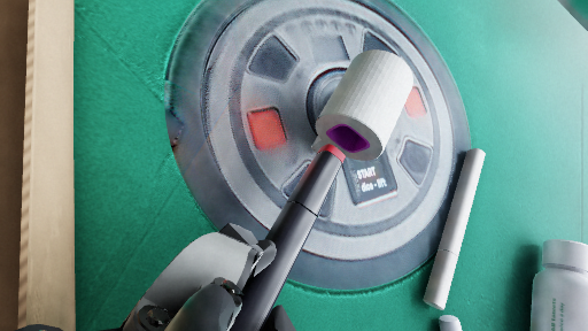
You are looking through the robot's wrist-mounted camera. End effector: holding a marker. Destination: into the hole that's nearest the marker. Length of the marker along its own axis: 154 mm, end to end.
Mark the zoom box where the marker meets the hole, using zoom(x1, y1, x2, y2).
zoom(280, 110, 420, 250)
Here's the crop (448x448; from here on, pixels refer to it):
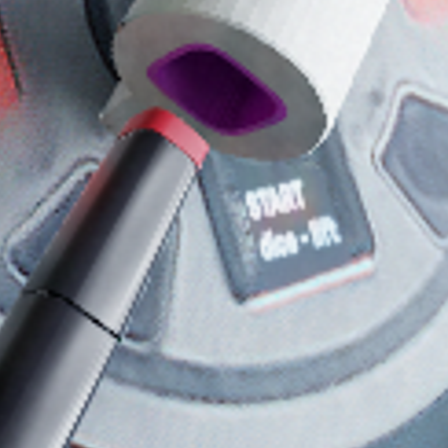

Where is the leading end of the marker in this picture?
(169, 131)

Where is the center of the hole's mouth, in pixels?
(214, 92)

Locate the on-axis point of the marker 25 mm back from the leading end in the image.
(102, 254)

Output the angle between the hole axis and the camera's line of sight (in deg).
59

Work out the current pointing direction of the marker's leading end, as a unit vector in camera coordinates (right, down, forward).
[0.47, -0.79, 0.40]

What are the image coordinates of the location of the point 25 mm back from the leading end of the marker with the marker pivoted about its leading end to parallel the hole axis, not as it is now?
(101, 256)

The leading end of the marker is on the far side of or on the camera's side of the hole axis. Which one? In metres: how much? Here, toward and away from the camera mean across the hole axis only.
0.0016 m to the far side
